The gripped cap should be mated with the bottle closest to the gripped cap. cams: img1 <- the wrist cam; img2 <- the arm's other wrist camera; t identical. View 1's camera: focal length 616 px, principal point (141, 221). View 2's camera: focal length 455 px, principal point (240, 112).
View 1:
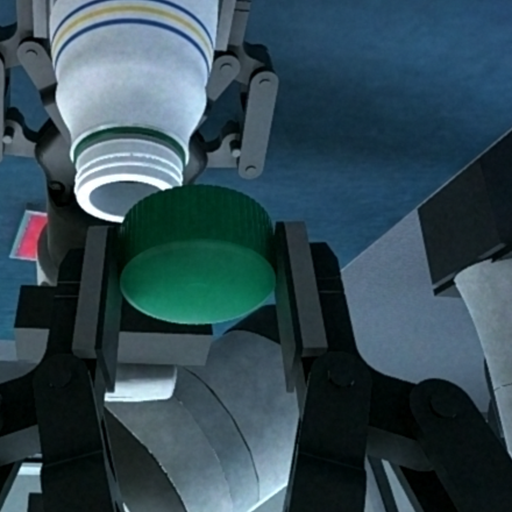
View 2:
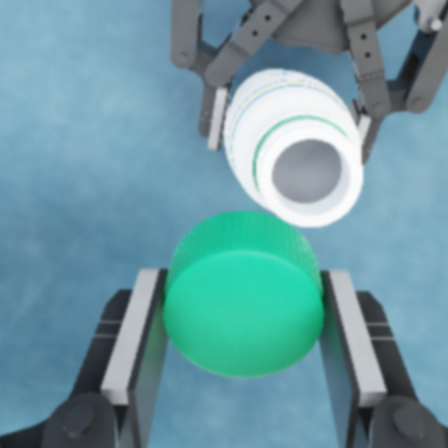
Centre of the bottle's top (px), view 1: (128, 200)
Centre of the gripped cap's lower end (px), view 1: (195, 235)
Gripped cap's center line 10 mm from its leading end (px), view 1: (196, 265)
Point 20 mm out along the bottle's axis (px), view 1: (126, 256)
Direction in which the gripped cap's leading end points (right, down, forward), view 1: [0.03, -0.78, 0.63]
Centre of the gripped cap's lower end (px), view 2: (243, 274)
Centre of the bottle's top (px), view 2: (310, 178)
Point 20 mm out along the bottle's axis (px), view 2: (321, 196)
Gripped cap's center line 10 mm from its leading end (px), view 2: (243, 299)
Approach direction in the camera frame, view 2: [0.01, -0.11, 0.99]
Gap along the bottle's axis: 23 mm
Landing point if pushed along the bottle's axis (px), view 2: (244, 241)
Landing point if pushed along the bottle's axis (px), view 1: (193, 162)

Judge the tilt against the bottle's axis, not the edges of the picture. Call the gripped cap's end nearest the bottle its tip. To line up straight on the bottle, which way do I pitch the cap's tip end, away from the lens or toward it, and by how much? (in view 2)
Away from the lens, 13°

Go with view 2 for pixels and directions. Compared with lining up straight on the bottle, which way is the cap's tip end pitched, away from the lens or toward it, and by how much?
Toward the lens, 13°

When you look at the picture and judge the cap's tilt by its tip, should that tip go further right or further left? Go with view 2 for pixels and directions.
The tip should go further left.

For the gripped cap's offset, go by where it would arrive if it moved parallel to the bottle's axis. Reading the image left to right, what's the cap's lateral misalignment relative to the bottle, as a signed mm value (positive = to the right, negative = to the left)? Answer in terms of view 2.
-26 mm

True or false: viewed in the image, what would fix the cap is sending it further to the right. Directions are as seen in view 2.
True

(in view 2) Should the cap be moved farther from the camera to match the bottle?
No

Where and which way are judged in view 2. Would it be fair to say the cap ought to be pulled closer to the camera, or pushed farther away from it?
pulled
